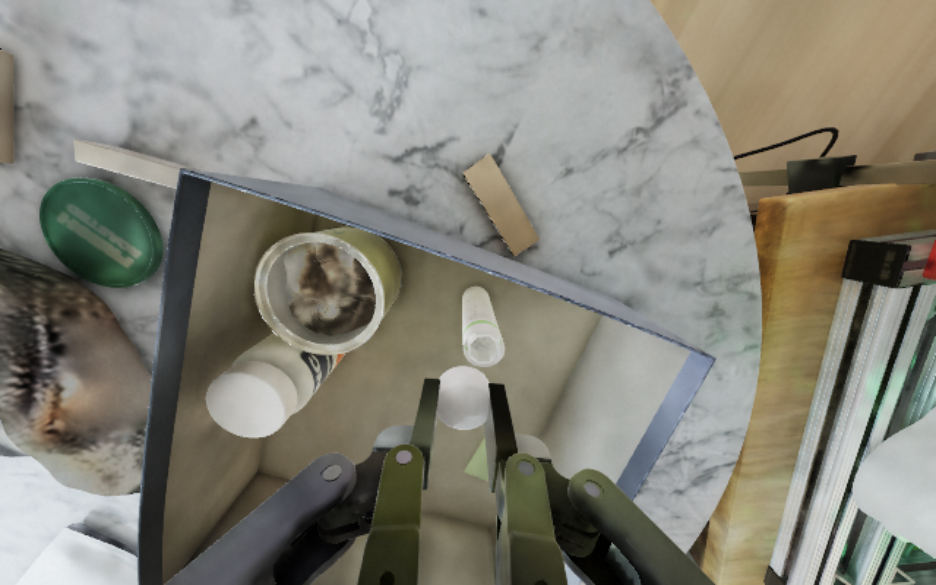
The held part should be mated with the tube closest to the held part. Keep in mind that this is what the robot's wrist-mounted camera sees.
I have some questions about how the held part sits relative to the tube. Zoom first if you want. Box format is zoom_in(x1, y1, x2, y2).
zoom_in(400, 310, 550, 460)
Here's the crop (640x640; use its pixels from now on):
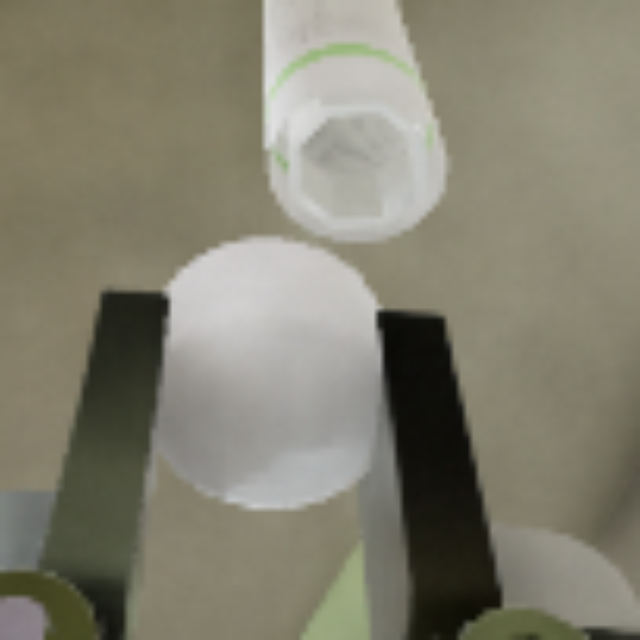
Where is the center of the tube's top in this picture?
x=357, y=167
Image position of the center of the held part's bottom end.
x=268, y=333
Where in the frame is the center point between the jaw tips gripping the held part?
x=268, y=374
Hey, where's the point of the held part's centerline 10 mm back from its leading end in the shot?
x=270, y=392
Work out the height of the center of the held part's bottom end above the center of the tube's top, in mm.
32.2 mm
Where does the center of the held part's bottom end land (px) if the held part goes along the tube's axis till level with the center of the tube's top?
x=267, y=189
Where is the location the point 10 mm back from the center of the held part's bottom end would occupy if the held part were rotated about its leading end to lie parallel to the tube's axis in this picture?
x=268, y=393
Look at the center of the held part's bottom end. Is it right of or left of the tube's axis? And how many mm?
left, 12.1 mm
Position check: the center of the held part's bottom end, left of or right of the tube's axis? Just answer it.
left
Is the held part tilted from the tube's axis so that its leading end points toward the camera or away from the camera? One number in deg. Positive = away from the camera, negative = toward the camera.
1
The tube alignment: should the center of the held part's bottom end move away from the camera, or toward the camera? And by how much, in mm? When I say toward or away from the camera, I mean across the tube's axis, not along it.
toward, 2.3 mm
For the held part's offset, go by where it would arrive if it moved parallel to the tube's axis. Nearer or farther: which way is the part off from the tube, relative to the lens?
Farther
